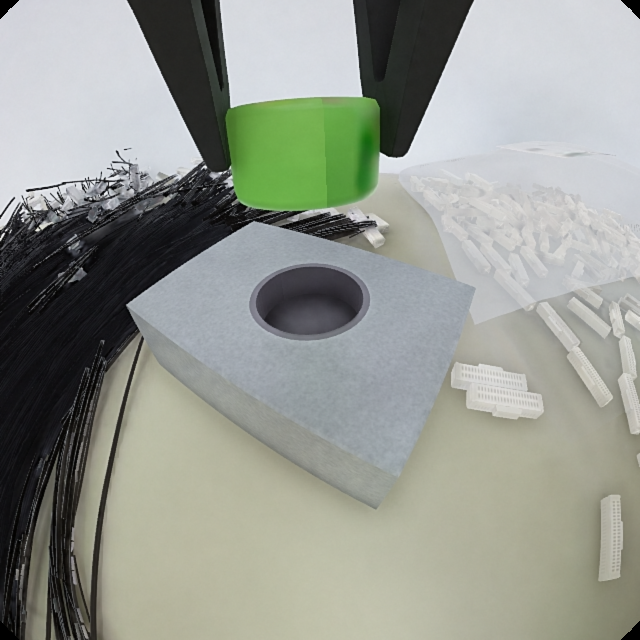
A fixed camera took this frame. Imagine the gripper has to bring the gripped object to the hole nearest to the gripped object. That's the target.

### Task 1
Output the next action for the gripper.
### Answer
Move the gripped object 1.0 mm left and 6.1 mm away from the camera. Then slide it straight in.
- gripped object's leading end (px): [306, 186]
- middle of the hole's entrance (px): [309, 296]
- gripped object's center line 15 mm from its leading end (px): [302, 117]
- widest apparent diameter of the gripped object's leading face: 142 px
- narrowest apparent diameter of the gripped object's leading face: 39 px
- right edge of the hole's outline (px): [362, 292]
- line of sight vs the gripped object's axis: 74°
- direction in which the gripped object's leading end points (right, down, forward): [0.04, 0.75, 0.66]
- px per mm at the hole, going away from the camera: 2.1
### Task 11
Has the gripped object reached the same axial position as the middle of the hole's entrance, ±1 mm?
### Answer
no
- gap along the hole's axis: 34.6 mm
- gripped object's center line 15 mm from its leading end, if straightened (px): [303, 117]
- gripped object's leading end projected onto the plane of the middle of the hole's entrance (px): [313, 309]
